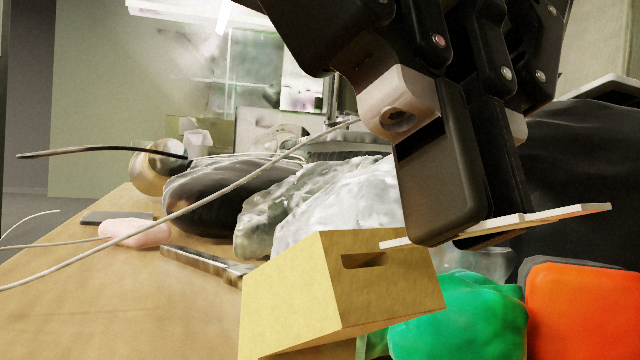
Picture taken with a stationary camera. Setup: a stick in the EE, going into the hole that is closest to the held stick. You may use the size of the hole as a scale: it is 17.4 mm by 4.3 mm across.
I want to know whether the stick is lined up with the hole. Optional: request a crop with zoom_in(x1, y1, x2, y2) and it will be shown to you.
zoom_in(260, 70, 550, 360)
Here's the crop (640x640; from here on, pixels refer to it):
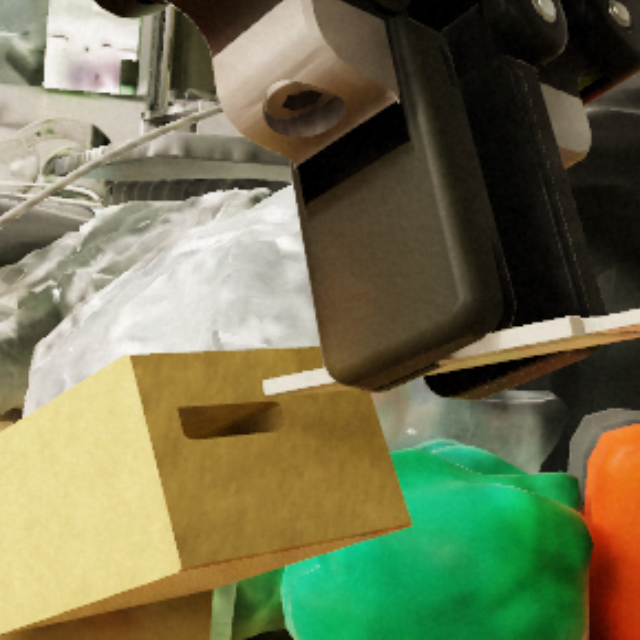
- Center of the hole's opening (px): (234, 419)
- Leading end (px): (307, 385)
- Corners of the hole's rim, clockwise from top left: (176, 407), (278, 399), (287, 430), (185, 441)
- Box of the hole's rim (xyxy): [176, 399, 287, 441]
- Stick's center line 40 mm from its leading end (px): (583, 331)
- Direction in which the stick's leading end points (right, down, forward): [-0.55, 0.24, 0.80]
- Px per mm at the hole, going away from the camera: 5.7
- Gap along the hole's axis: 6.1 mm
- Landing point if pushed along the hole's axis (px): (276, 400)

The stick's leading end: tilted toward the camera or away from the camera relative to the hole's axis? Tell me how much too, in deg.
Away, 5 deg

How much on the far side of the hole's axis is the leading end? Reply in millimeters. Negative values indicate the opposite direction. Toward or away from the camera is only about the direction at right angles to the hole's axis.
8.4

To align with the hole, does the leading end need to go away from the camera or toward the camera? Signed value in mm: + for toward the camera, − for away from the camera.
8.4

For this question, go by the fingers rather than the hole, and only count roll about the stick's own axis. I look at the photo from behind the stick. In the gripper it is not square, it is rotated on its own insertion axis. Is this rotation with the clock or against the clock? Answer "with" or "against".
against

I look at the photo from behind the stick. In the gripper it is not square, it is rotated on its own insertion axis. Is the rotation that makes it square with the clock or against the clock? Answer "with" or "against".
with
